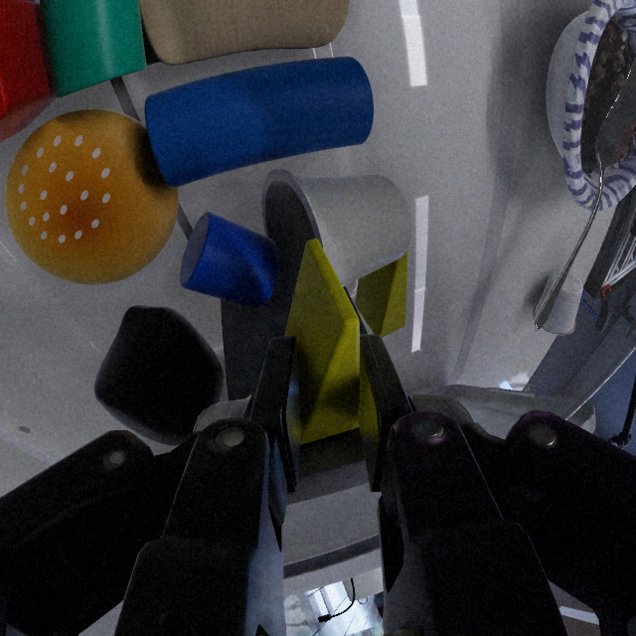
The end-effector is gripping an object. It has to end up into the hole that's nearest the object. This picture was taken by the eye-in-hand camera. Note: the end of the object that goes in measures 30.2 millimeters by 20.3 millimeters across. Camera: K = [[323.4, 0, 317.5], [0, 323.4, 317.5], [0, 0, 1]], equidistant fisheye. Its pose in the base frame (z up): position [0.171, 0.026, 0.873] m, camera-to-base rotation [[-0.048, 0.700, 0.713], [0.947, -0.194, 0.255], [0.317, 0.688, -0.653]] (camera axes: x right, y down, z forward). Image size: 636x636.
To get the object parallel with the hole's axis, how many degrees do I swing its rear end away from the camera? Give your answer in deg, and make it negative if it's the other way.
-1.8
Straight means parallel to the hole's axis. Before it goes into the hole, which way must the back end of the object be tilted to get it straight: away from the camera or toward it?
The back end must be tilted 1.8° toward the camera.
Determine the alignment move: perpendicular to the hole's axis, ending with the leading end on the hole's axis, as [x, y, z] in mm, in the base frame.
[0.5, -2.5, -0.1]
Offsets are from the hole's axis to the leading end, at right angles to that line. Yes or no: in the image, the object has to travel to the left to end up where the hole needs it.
Yes
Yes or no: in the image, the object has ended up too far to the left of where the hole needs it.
No
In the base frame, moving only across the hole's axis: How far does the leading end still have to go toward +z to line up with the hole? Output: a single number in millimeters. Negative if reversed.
-0.1
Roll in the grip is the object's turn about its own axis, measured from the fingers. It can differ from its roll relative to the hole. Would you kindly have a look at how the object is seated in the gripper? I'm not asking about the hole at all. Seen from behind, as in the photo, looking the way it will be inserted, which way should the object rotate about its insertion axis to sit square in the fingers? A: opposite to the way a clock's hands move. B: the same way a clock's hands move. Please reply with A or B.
B
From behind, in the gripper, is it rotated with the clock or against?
against
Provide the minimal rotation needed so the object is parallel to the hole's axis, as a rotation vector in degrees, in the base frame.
[0, 2, 1]
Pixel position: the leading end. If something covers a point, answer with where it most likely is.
[315, 396]
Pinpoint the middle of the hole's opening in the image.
[308, 400]
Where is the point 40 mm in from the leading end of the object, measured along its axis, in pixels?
[291, 307]
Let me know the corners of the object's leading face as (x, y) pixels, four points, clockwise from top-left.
[277, 367], [331, 352], [360, 427], [296, 447]
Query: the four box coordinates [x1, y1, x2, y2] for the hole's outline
[268, 353, 355, 453]
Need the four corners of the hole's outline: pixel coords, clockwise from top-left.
[268, 370], [327, 353], [355, 434], [286, 453]
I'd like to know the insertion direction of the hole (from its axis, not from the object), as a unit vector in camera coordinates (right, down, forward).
[0.13, 0.65, 0.75]
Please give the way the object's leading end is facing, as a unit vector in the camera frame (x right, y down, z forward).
[0.13, 0.68, 0.73]
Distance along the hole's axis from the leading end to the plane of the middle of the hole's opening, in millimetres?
1.5 mm
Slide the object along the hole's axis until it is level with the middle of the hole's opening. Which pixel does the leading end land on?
[316, 398]
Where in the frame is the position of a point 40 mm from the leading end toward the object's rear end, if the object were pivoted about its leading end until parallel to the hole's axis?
[291, 312]
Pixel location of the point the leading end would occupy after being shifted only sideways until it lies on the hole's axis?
[307, 398]
